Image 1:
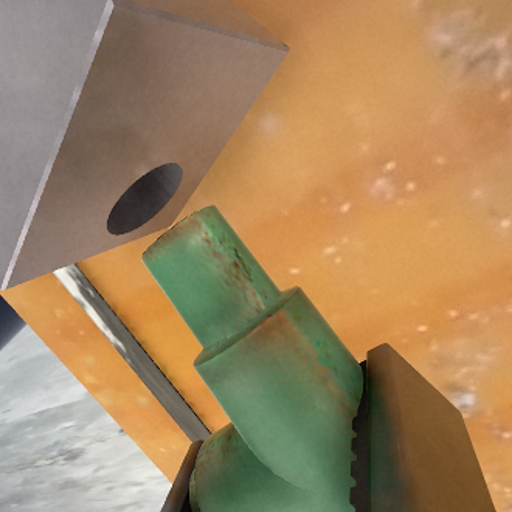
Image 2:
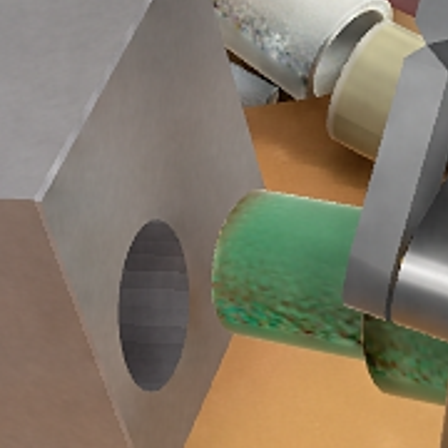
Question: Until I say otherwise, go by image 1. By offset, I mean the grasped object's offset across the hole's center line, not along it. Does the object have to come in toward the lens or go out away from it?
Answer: out

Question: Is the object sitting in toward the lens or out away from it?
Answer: in

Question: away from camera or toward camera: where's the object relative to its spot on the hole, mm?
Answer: toward camera, 7 mm

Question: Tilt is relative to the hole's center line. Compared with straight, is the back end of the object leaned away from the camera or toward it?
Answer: Away from the camera

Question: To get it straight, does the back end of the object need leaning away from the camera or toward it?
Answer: Toward the camera

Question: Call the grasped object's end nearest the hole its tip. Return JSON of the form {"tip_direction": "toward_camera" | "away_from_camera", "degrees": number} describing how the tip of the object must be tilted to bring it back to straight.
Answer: {"tip_direction": "away_from_camera", "degrees": 6.4}

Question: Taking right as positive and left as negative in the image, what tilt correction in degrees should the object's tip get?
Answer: -6.4°

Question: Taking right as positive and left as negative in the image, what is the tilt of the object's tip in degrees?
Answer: 6.4°

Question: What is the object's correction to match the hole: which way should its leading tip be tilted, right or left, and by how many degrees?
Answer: Left, 6.4 degrees
